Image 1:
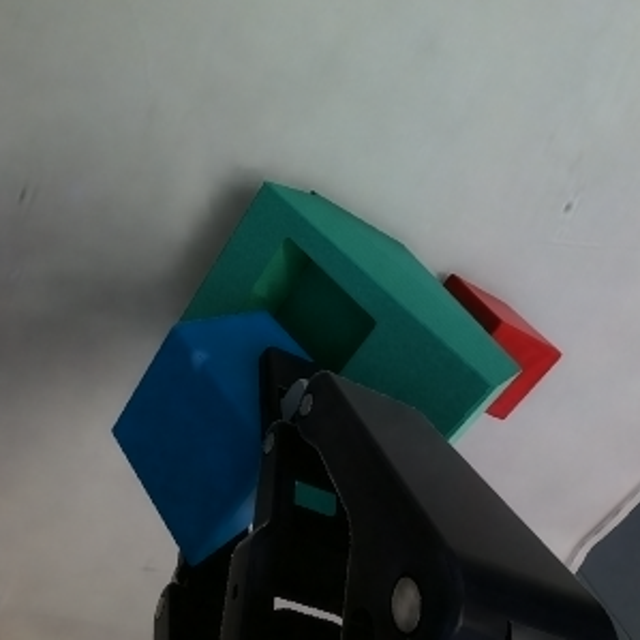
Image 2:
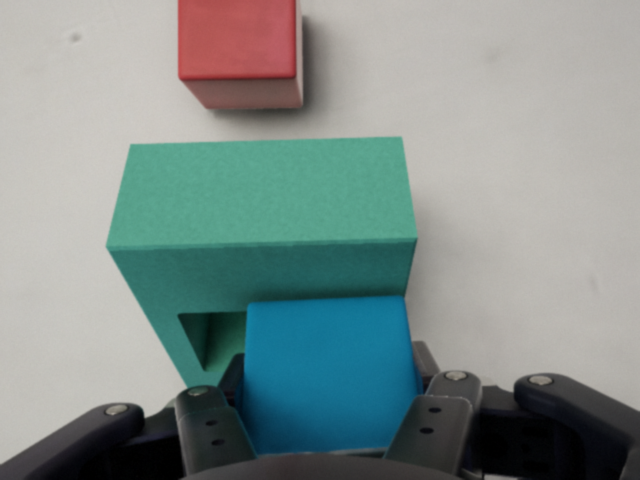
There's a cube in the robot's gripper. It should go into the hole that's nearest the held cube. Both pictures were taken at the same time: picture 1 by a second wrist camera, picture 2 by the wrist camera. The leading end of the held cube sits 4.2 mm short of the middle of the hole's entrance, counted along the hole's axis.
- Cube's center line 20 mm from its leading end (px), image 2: (330, 389)
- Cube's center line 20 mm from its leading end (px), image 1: (242, 415)
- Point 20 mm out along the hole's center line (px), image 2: (257, 395)
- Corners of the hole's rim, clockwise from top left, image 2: (176, 313), (326, 309), (327, 368), (204, 372)

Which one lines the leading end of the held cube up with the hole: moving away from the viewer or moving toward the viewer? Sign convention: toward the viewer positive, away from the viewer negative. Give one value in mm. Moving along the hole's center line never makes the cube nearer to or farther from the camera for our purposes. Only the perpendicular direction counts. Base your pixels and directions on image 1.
12.9

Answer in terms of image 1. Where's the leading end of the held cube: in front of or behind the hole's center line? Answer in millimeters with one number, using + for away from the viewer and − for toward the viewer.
12.9
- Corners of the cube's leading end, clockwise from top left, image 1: (265, 308), (358, 406), (284, 500), (207, 396)
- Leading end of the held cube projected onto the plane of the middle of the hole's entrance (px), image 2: (326, 324)
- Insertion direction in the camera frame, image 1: [0.61, 0.13, 0.78]

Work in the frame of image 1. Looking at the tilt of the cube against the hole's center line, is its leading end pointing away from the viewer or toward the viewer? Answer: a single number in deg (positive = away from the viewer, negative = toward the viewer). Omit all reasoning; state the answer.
1

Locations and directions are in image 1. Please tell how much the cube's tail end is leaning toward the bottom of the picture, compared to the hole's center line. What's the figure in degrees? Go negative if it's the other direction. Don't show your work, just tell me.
3
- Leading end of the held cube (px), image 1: (274, 400)
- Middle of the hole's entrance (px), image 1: (293, 325)
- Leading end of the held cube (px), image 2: (327, 335)
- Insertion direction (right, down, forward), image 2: [-0.02, -0.81, 0.58]
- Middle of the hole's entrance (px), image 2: (259, 343)
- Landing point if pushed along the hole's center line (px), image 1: (281, 398)
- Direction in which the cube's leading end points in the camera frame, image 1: [0.58, 0.08, 0.81]
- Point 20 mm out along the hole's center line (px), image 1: (261, 329)

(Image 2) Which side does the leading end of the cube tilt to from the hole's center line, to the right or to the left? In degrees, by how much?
1° left
